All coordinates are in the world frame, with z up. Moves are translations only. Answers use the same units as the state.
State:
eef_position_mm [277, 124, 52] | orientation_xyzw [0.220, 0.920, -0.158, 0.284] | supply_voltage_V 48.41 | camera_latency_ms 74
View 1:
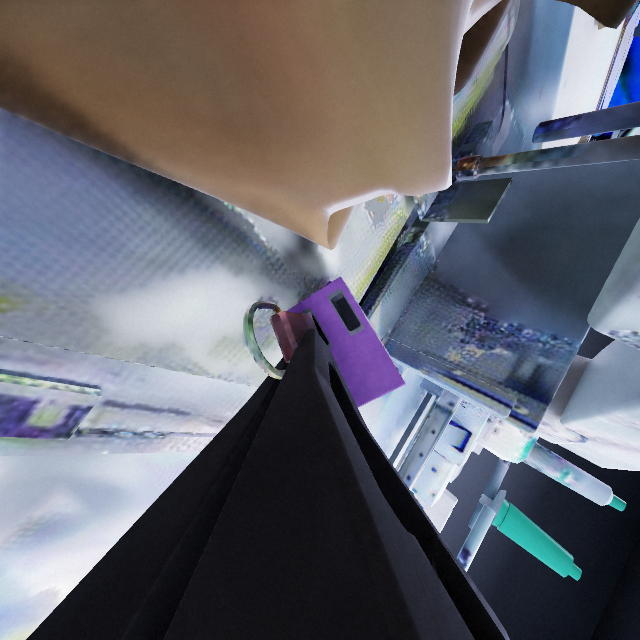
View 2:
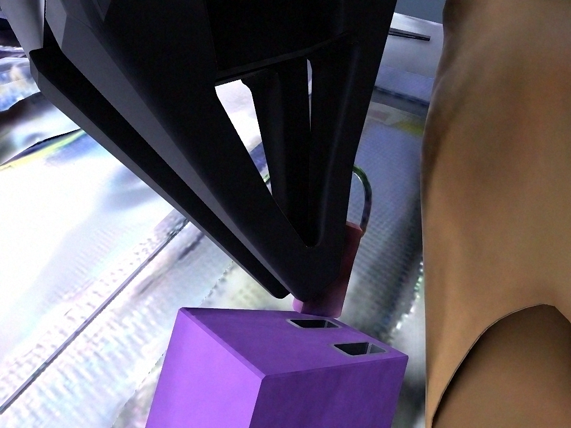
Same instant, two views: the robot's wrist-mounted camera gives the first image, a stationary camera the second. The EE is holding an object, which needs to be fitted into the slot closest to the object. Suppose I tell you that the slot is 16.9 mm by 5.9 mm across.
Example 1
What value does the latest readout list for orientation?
[0.220, 0.920, -0.158, 0.284]
